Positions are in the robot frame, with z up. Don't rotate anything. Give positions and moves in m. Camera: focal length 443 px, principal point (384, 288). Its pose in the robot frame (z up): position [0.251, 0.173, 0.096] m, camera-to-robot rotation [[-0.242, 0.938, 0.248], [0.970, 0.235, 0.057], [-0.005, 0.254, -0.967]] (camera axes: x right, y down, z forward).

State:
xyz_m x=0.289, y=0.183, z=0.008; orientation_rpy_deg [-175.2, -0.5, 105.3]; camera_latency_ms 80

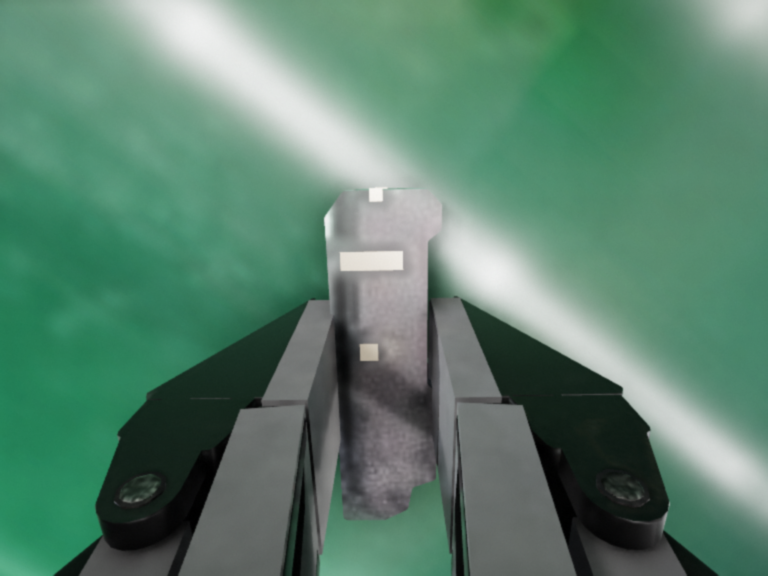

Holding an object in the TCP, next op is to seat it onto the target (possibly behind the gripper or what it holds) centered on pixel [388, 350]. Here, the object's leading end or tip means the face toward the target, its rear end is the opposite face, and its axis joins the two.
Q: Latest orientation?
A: [-175.2, -0.5, 105.3]
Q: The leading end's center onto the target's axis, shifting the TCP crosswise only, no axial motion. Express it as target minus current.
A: x=0.000, y=0.000, z=0.000
